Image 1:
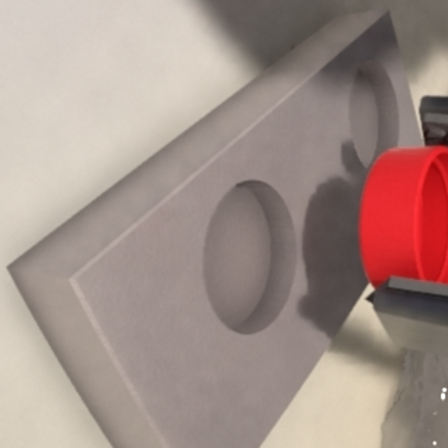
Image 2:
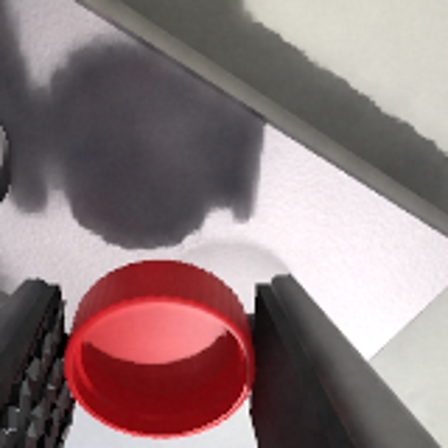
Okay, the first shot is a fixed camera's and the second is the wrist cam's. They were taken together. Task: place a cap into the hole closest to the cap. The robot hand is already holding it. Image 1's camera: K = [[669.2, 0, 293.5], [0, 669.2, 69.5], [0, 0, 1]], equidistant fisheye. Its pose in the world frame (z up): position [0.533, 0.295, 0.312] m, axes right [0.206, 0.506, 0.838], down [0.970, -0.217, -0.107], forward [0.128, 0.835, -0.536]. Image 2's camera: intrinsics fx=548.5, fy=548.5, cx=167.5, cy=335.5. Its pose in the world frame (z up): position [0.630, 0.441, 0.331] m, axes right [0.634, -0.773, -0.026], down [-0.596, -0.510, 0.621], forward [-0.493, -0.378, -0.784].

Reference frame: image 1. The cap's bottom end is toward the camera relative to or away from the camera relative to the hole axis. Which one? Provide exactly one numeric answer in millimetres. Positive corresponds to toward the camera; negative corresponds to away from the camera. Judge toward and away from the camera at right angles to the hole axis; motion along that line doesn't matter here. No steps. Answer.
-13.8
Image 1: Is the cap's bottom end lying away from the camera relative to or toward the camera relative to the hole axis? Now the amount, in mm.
away, 13.8 mm
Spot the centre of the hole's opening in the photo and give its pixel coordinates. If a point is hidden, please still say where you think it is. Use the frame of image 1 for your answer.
[254, 257]
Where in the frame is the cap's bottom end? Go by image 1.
[391, 224]
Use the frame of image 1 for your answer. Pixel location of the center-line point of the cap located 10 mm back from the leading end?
[438, 224]
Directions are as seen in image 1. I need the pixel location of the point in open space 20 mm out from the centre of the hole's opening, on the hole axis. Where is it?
[342, 262]
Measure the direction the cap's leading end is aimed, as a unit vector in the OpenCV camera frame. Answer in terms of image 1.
[-0.84, 0.09, 0.54]
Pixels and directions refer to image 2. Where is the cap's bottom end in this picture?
[161, 331]
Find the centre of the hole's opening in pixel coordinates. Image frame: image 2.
[222, 301]
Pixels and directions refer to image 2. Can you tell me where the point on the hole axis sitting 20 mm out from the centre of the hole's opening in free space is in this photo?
[228, 361]
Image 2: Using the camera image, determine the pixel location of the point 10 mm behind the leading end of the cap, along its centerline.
[159, 369]
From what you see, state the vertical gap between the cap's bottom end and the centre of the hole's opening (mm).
23.3 mm
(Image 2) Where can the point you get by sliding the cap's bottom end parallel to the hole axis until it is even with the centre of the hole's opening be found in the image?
[165, 263]
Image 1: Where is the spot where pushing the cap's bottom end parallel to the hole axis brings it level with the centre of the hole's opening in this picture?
[293, 223]
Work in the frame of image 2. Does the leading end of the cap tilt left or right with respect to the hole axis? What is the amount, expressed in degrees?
left, 1 degree
